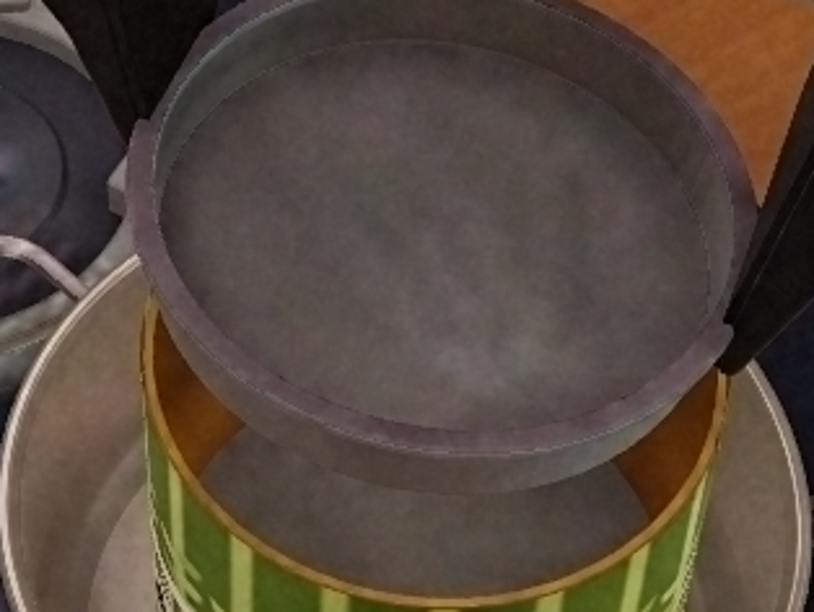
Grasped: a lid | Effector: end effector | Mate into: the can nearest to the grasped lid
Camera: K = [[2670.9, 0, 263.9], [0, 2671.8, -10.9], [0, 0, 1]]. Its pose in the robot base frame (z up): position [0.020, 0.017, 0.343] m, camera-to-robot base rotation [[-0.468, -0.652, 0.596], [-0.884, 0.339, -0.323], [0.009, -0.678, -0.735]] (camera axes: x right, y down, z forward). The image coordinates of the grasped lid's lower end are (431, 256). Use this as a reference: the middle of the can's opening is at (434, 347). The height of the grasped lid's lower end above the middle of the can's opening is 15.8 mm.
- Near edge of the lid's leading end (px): (410, 494)
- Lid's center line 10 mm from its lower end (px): (444, 193)
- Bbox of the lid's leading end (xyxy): [147, 49, 714, 496]
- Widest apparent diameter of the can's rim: 565 px
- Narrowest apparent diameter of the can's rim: 461 px
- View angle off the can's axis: 35°
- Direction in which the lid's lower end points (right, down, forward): [-0.08, 0.70, 0.71]
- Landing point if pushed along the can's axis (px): (423, 345)
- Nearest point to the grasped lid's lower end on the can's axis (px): (442, 258)
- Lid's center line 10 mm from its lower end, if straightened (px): (437, 196)
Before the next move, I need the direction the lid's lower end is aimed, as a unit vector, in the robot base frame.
[0.00, 0.08, -1.00]
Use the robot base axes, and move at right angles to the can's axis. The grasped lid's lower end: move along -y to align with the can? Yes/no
Yes
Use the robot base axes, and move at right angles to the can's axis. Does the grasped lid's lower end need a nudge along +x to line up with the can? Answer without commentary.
No
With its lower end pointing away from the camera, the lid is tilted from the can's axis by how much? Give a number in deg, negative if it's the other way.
-2
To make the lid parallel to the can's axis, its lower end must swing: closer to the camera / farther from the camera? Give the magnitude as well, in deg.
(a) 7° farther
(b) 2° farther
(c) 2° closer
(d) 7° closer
b
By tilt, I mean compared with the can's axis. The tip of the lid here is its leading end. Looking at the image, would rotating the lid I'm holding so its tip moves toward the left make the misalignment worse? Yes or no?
Yes
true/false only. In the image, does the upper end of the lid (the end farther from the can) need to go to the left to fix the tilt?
true
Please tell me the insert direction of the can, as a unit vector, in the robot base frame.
[0.00, 0.00, -1.00]
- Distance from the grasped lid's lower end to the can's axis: 0.1 cm
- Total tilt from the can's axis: 5°
